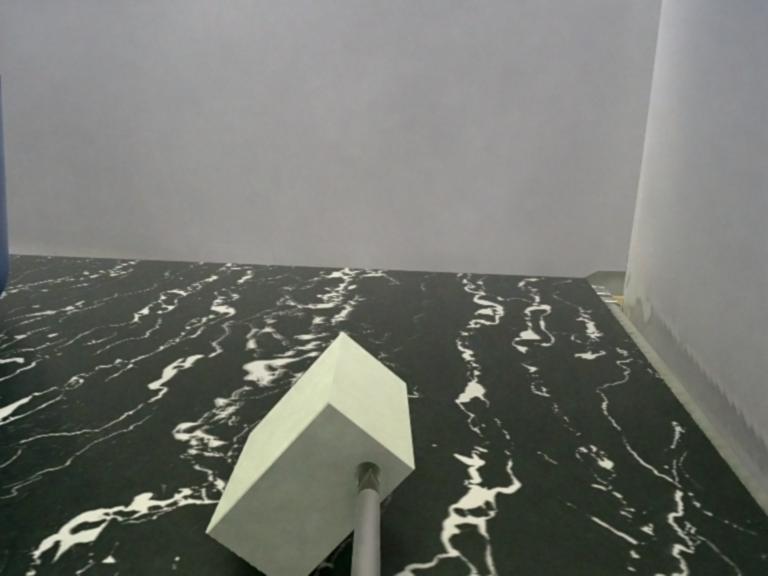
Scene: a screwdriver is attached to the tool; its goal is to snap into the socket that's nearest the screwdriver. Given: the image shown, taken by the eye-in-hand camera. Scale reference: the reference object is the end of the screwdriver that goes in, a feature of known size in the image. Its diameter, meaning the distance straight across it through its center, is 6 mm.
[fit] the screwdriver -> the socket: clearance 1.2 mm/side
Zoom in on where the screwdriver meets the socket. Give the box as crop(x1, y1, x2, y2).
crop(330, 420, 450, 540)
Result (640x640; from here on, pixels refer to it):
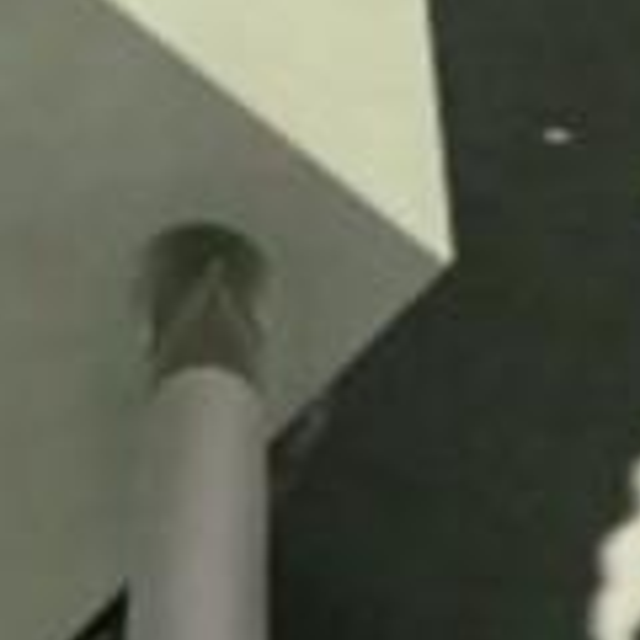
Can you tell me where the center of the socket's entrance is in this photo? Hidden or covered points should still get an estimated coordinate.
[199, 291]
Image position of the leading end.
[209, 273]
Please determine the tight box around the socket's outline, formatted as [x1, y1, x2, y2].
[122, 223, 276, 358]
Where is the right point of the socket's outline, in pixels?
[277, 294]
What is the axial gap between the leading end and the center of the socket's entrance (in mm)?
2 mm
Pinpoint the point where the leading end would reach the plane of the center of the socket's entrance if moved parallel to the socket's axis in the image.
[210, 253]
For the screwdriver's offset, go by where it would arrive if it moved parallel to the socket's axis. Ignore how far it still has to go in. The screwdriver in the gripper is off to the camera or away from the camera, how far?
To the camera, 2 mm.
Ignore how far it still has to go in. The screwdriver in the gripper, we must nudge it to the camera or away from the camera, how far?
Away from the camera, 2 mm.
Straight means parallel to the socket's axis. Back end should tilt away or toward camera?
away
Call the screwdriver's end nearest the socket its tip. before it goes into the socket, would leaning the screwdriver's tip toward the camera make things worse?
no
